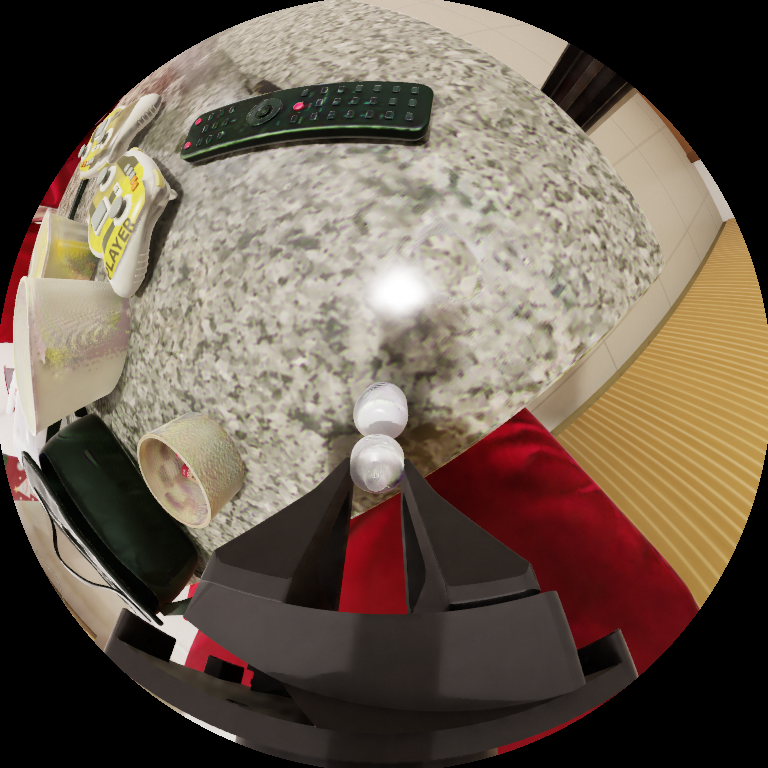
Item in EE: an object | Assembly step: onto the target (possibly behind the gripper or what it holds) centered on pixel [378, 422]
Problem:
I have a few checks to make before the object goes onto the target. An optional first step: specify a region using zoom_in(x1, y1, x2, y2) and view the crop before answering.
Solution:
zoom_in(320, 380, 450, 510)
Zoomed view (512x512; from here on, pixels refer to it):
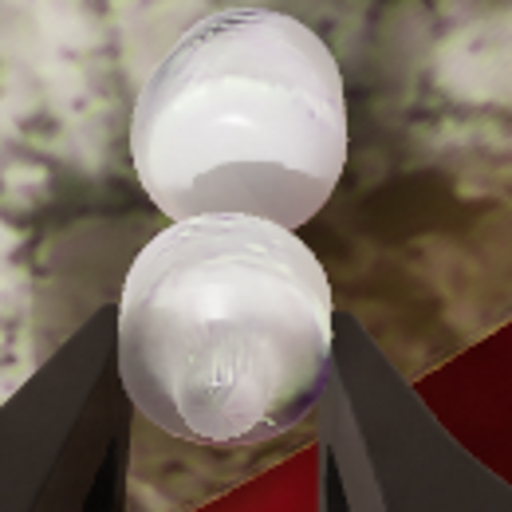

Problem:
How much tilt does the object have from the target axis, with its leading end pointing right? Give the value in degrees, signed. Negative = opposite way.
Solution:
-4.5

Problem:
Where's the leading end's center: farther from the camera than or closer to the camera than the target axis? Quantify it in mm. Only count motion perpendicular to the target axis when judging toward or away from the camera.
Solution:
farther, 6 mm

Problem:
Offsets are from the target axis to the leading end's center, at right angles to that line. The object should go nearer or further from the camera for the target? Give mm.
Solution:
Nearer, 6 mm.

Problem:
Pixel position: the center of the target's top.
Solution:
[230, 166]

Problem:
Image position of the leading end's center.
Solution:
[227, 301]

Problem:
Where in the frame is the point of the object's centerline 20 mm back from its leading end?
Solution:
[220, 404]

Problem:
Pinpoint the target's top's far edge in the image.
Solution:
[215, 224]

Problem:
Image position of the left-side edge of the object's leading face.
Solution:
[126, 278]

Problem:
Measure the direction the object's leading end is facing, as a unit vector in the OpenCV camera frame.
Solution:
[0.01, -0.25, 0.97]

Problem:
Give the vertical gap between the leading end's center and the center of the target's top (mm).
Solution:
22 mm

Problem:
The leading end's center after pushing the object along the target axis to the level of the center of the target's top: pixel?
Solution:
[246, 216]
